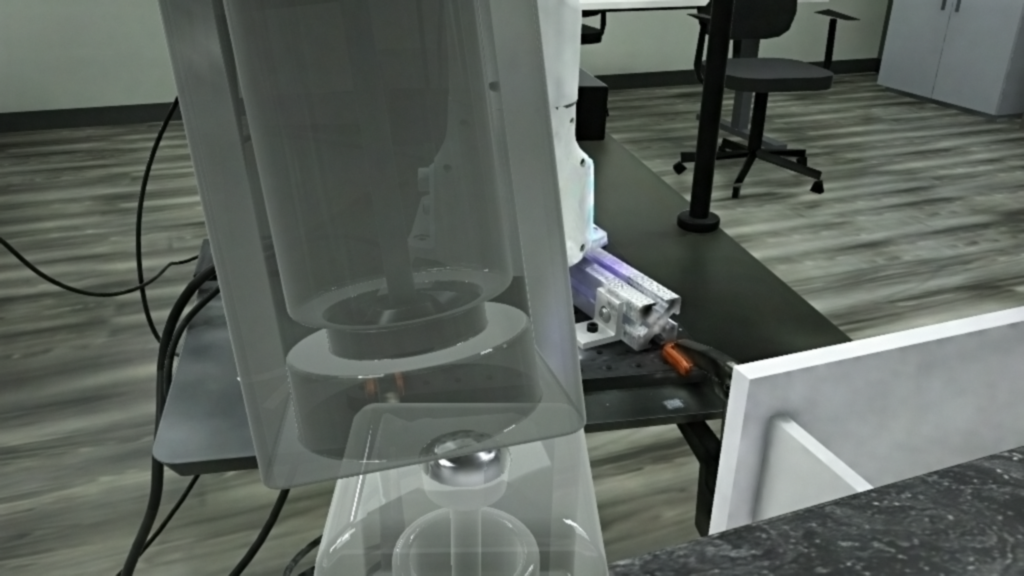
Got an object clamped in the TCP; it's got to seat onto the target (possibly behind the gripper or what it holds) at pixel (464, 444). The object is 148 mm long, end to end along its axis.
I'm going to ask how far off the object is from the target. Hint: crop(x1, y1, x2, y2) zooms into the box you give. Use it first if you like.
crop(90, 26, 640, 576)
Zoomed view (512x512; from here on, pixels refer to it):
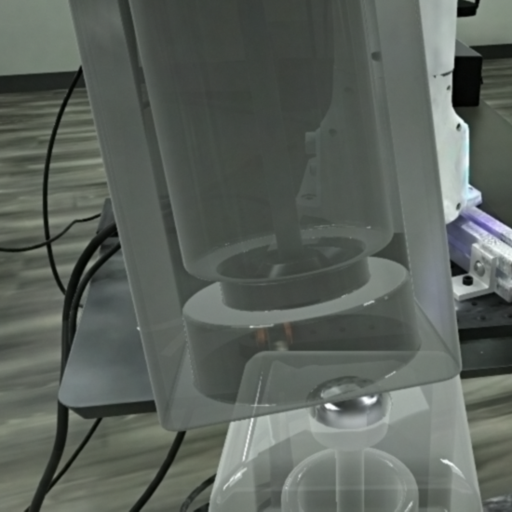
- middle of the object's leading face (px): (308, 354)
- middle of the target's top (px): (349, 389)
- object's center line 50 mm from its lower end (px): (261, 71)
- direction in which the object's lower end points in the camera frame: [0.13, 0.96, 0.23]
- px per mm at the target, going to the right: 5.3
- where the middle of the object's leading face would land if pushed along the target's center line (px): (309, 398)
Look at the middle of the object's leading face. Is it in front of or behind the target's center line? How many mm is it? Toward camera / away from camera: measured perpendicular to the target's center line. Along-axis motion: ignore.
in front, 2.4 mm
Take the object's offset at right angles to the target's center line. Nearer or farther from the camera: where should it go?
farther
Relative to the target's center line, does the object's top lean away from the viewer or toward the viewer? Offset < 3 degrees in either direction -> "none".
away
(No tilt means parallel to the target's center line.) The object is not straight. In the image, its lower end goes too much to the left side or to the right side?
right
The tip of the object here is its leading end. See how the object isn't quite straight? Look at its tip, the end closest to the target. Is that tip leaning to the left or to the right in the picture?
Right
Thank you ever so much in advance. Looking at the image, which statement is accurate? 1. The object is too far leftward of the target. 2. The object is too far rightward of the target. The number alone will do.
1
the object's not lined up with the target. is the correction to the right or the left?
to the right
